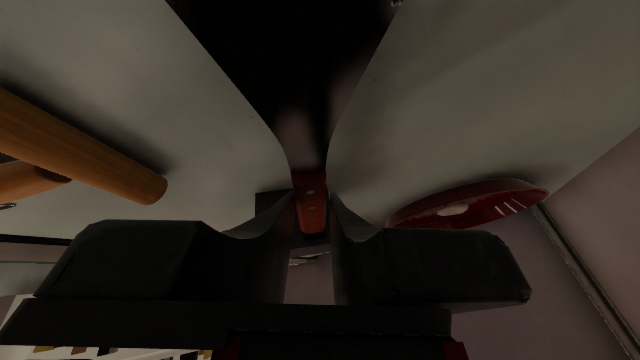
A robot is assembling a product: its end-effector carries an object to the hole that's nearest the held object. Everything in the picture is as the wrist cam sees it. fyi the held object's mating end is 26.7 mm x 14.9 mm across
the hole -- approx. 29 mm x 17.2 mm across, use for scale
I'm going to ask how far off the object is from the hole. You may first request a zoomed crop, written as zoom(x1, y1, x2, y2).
zoom(260, 170, 360, 270)
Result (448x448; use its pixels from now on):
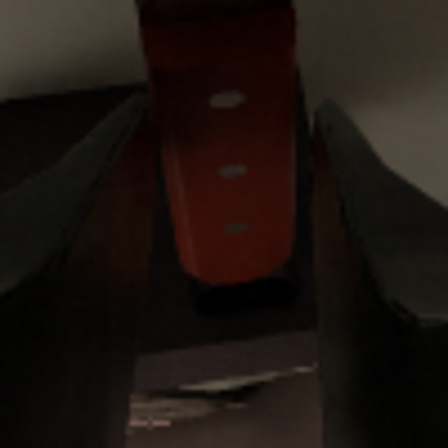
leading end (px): x=235, y=252
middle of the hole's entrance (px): x=244, y=278
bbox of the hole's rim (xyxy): [186, 240, 302, 316]
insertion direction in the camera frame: [0.00, 0.48, 0.88]
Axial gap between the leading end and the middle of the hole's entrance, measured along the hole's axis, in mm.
Hard to tell when looking along the axis: probably 3 to 28 mm. A look from the side would settle it.
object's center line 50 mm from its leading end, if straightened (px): x=227, y=182
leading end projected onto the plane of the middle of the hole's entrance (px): x=237, y=266
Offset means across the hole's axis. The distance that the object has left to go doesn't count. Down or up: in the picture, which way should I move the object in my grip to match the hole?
down
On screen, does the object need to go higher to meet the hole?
No
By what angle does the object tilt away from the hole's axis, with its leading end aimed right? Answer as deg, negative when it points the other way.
-1
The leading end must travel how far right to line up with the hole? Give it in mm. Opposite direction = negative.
2
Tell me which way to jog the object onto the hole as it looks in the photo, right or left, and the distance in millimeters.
Right, 2 millimeters
